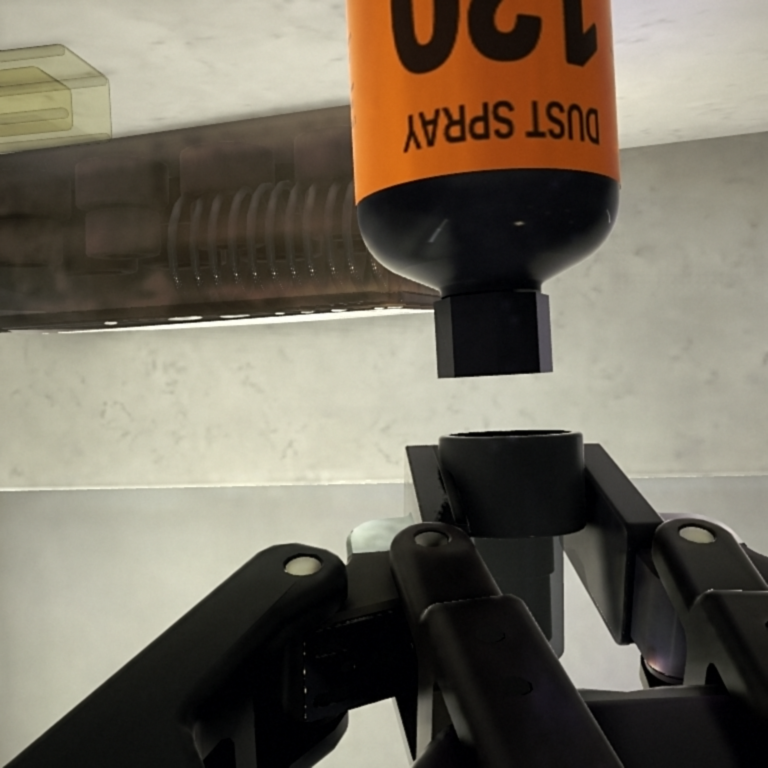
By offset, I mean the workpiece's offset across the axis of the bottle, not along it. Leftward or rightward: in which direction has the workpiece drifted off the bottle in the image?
Rightward
